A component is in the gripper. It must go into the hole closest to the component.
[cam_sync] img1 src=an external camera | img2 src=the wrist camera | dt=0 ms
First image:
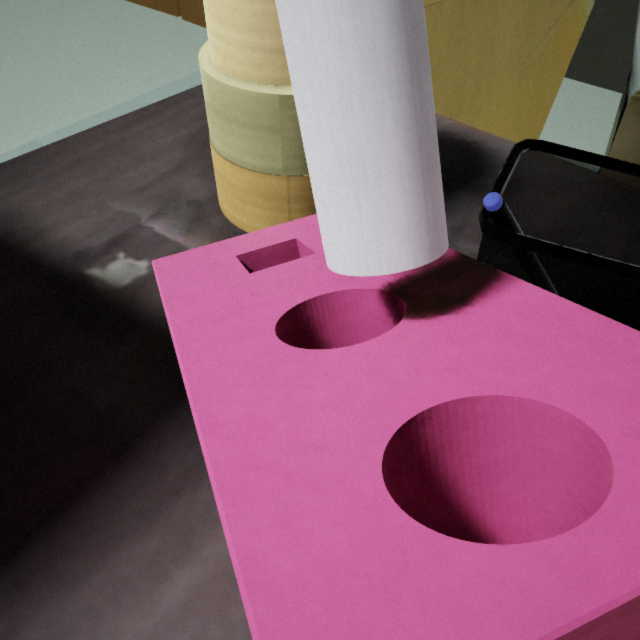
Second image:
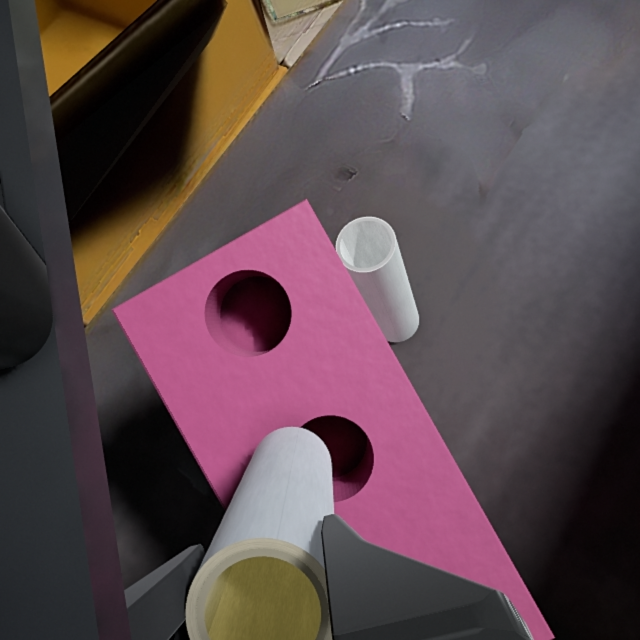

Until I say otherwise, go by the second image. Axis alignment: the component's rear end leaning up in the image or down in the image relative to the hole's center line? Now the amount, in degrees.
down, 1°
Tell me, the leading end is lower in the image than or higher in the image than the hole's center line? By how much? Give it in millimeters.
higher, 1 mm
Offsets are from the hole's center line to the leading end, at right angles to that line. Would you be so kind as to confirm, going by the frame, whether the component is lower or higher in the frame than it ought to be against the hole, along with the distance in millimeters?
Higher, 1 mm
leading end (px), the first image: (386,253)
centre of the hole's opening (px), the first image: (339,316)
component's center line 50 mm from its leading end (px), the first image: (351,20)
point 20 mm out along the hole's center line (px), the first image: (325,242)
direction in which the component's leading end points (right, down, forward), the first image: [0.19, 0.90, 0.40]
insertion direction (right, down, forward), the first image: [0.19, 0.89, 0.42]
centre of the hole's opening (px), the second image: (330,458)
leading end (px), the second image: (291,466)
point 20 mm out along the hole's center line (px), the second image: (331,471)
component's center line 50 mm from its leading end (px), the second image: (283,510)
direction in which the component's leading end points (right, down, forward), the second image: [0.00, -0.02, 1.00]
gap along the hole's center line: 16 mm
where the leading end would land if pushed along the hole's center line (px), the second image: (293,456)
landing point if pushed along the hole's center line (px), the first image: (395,311)
